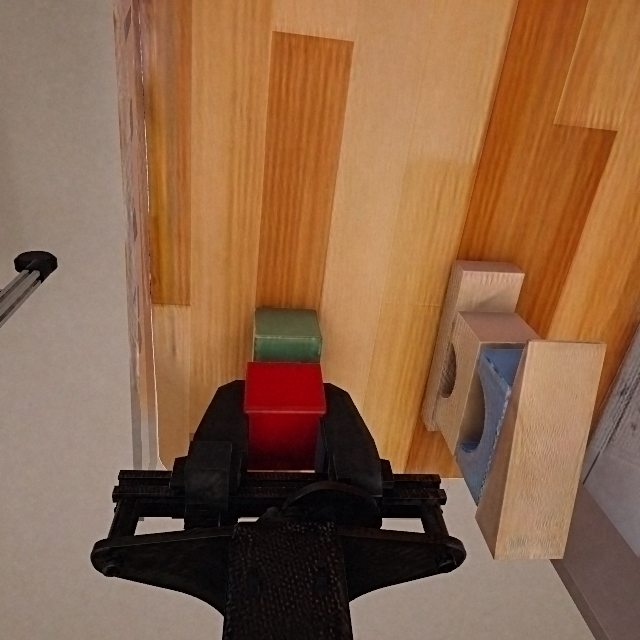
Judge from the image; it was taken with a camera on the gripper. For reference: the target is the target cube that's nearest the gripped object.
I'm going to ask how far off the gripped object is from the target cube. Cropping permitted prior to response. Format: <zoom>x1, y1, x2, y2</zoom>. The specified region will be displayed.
<zoom>200, 280, 420, 500</zoom>
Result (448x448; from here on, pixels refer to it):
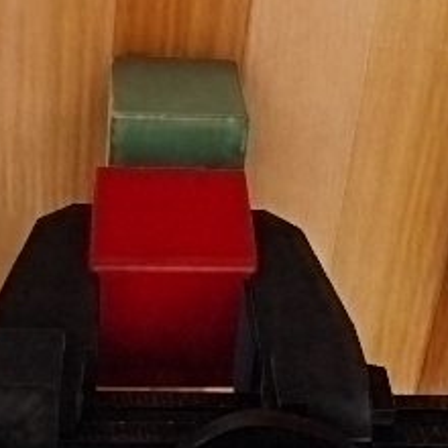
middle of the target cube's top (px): [176, 176]
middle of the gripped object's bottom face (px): [166, 227]
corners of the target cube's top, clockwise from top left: [109, 112], [251, 116], [238, 236], [104, 234]
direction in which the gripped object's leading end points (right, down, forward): [-0.08, -0.51, 0.86]
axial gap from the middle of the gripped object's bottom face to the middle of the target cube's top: 22.0 mm
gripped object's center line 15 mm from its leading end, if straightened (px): [170, 273]
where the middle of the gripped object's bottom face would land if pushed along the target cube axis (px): [162, 168]

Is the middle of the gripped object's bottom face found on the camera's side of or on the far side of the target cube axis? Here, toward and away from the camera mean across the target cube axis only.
camera's side

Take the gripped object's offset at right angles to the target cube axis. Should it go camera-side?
No.

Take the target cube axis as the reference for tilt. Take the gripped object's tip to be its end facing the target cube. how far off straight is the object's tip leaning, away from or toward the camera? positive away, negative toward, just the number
-3.4°

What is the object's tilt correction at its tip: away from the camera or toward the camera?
The tip needs 3.4° away from the camera.

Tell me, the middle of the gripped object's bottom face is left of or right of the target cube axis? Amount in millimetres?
2.8 mm left

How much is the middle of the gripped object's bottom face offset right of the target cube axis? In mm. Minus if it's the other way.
-2.8

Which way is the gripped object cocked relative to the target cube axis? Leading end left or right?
right

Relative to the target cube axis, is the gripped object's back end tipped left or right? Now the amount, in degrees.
1.6° left

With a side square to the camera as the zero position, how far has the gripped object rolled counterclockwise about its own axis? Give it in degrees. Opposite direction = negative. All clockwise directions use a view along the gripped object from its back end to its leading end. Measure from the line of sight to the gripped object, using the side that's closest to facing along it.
-4.3
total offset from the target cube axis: 3.7 mm
